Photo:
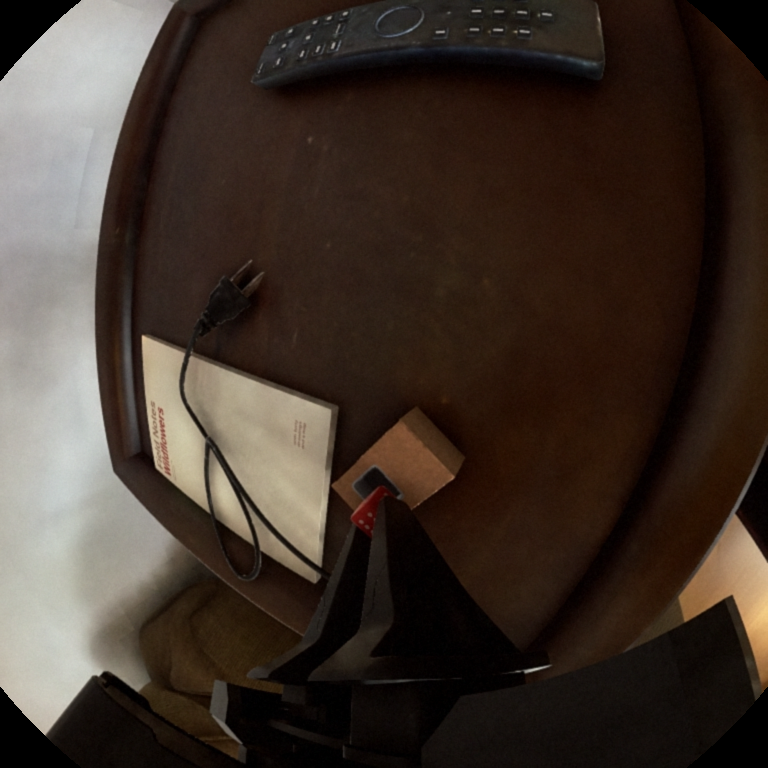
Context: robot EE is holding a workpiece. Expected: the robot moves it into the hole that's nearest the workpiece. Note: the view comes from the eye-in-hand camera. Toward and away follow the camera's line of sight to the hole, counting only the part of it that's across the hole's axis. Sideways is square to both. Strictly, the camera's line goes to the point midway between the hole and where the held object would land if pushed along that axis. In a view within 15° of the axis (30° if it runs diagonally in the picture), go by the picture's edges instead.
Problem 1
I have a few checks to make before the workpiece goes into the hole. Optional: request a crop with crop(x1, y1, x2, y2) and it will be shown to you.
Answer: crop(310, 440, 440, 570)
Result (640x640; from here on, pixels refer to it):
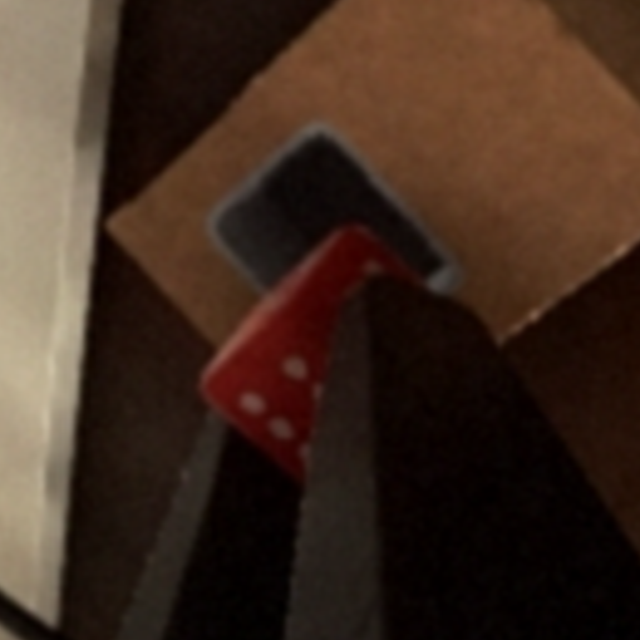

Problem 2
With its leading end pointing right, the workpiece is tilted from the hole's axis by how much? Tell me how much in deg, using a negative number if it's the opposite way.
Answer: -5

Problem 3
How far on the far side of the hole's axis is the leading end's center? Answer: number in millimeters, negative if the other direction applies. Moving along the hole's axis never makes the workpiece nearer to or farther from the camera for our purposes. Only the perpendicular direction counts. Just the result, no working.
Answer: 0.9

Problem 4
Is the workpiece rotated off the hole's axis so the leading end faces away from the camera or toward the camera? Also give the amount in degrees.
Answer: 0 deg

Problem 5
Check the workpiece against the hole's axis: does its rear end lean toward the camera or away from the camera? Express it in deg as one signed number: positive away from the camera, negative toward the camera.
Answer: 0

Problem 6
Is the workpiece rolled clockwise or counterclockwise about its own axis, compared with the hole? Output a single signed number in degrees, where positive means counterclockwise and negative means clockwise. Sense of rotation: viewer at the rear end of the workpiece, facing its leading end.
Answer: 2

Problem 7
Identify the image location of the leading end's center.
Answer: (369, 312)

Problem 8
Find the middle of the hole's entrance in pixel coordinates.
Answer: (329, 250)

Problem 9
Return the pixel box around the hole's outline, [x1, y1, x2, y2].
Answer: [207, 125, 460, 365]

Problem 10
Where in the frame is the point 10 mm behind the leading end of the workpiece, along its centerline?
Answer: (323, 381)

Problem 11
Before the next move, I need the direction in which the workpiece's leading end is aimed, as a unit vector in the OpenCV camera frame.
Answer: [0.36, -0.26, 0.89]

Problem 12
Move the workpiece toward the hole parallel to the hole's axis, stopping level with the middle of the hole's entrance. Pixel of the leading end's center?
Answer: (377, 302)
